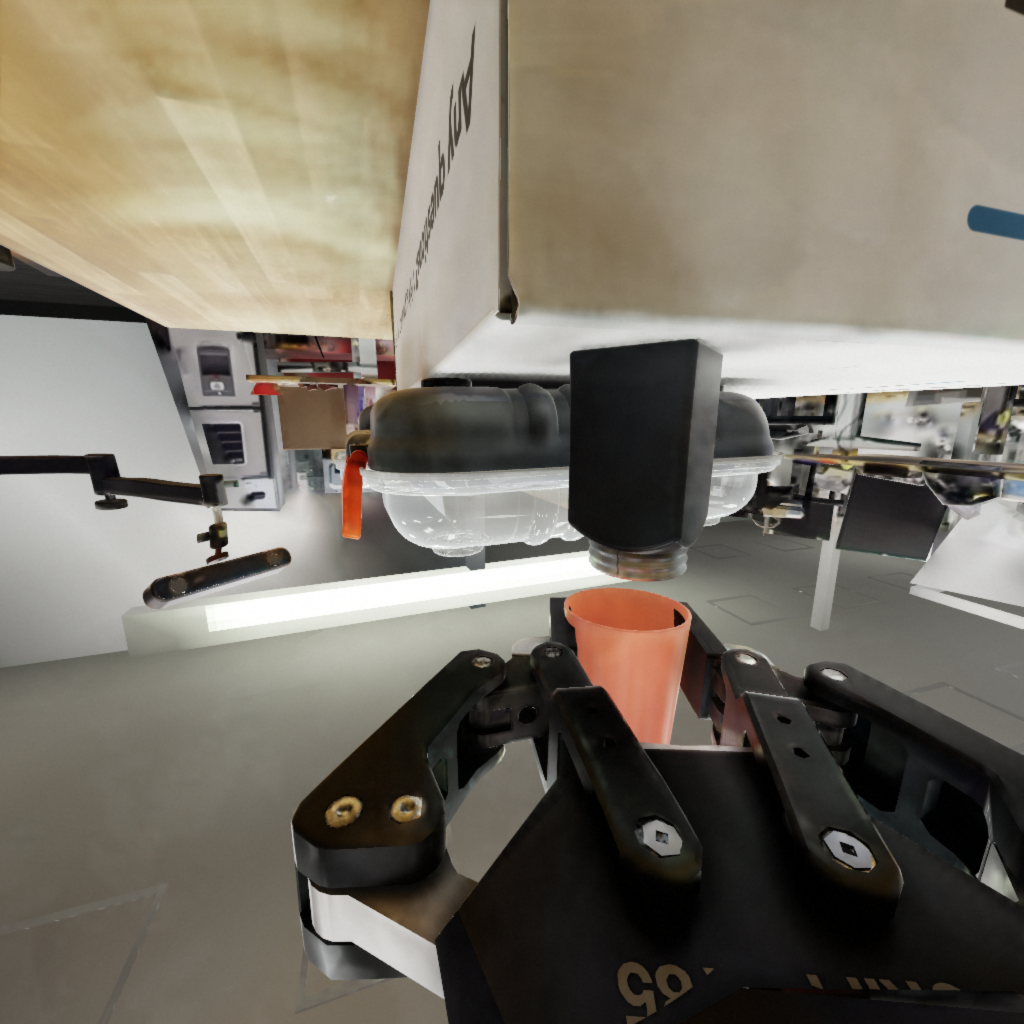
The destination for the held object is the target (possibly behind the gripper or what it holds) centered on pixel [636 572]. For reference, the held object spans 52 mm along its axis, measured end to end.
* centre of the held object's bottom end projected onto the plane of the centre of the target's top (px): (627,574)
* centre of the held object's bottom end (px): (625,605)
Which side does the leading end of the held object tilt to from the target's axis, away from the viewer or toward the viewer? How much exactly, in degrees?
away, 4°
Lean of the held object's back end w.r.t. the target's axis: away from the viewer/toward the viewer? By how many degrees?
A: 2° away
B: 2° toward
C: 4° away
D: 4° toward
D
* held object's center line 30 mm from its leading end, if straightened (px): (621,687)
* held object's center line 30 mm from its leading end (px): (622,691)
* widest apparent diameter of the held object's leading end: 128 px
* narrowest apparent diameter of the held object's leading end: 41 px
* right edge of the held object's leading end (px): (692,611)
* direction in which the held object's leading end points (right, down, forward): [0.00, -0.99, -0.13]
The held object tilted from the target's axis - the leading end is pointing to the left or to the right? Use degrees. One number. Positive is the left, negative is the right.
1
